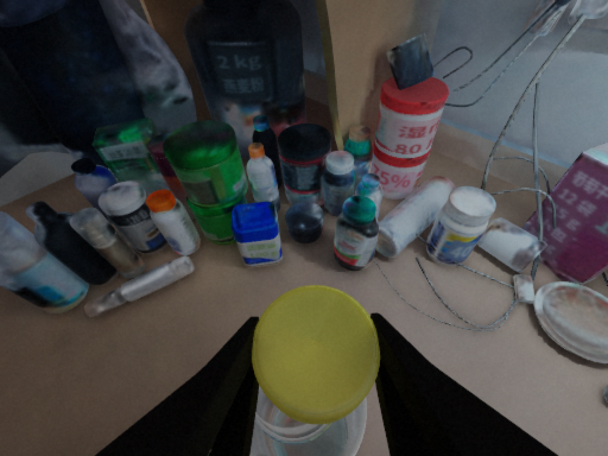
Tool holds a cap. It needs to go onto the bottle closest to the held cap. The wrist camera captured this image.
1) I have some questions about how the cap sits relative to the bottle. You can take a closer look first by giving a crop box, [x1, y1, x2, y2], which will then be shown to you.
[170, 206, 420, 456]
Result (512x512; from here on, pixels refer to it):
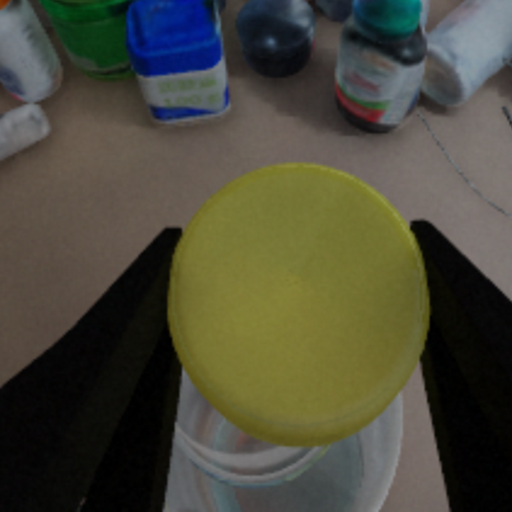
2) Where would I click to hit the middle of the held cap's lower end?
[298, 308]
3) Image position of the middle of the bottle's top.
[244, 336]
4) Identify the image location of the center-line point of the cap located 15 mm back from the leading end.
[297, 284]
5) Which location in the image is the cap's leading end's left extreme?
[184, 340]
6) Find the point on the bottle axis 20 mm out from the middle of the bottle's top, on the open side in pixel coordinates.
[231, 303]
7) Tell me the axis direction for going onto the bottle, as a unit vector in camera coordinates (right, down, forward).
[0.06, 0.65, 0.76]
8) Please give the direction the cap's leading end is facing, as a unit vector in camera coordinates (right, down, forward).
[0.04, 0.61, 0.79]
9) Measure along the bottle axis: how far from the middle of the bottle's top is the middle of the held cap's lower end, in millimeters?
7.8 mm
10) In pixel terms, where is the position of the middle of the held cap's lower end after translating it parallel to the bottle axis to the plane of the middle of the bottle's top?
[299, 320]
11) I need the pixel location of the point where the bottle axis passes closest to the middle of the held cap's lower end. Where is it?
[239, 324]
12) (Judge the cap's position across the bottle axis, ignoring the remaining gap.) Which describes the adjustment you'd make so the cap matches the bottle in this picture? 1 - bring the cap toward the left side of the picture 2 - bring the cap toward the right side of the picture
1
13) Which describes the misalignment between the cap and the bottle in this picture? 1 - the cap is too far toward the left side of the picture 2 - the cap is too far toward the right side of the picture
2
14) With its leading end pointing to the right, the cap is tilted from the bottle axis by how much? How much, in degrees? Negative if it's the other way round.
0
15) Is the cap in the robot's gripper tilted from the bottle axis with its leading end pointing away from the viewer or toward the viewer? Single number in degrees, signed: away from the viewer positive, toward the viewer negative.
3
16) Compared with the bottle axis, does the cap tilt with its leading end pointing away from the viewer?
Yes
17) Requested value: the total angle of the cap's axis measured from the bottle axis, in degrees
3 degrees
